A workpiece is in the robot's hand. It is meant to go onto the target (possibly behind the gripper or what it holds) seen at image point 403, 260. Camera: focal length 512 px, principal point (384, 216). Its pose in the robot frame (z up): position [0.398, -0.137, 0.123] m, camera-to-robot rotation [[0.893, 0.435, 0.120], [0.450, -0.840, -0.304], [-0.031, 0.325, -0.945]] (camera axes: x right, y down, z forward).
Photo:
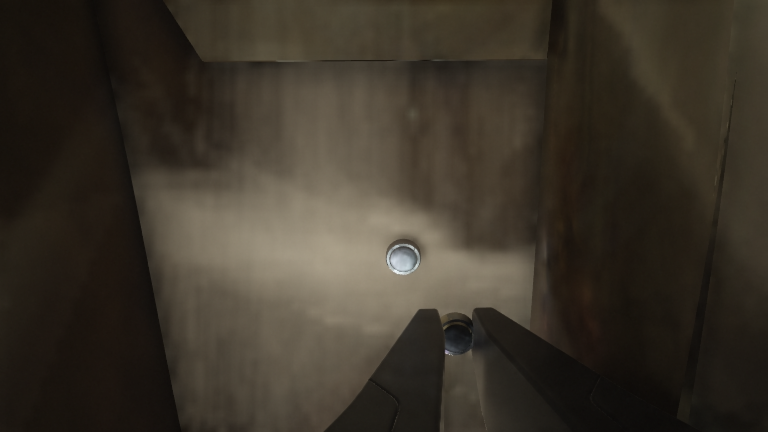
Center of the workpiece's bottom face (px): (454, 330)
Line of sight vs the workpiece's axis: 29°
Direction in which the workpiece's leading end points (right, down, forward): [0.01, -0.26, 0.97]
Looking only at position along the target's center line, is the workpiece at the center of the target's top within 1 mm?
No
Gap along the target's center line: 20.5 mm
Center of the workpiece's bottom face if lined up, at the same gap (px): (403, 300)
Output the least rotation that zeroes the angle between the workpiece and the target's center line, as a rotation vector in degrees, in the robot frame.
[4, 0, 0]
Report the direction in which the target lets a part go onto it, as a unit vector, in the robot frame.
[0.00, 0.00, -1.00]
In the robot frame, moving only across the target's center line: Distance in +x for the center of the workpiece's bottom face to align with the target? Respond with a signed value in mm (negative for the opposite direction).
-12.7
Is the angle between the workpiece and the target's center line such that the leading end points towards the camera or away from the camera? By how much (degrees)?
4° away
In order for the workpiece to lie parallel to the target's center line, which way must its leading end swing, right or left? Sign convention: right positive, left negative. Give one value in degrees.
+2
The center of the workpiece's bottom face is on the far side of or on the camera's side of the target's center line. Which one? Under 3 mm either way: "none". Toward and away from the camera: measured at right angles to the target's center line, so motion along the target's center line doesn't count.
Far side
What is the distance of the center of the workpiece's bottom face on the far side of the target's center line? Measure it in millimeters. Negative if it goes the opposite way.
+8.2
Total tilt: 4°
